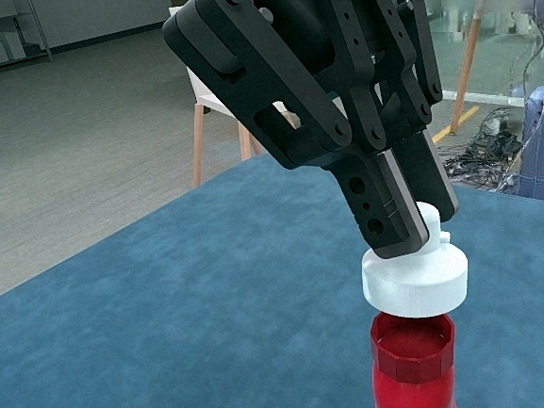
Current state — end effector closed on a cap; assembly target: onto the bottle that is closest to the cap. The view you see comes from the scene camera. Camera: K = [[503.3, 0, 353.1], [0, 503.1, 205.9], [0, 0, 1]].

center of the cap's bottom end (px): (414, 290)
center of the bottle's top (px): (412, 328)
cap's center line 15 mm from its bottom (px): (413, 257)
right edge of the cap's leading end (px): (466, 290)
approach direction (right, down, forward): [0.08, 0.87, 0.49]
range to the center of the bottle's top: 22.3 cm
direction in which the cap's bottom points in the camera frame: [0.05, 0.94, 0.35]
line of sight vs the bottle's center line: 47°
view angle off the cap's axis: 60°
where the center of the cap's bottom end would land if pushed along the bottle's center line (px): (415, 326)
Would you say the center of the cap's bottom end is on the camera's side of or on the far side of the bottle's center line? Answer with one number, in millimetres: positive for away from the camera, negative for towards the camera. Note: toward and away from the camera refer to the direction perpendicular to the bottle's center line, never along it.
1.4
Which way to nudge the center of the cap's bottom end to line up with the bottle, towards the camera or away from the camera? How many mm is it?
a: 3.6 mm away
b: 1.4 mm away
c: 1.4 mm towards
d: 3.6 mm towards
c
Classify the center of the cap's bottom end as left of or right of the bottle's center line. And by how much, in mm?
right, 1.3 mm
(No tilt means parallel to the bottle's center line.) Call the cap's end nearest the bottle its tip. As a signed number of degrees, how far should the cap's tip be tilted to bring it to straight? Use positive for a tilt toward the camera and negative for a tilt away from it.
-9°
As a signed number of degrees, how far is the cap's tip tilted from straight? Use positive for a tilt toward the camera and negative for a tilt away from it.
+9°
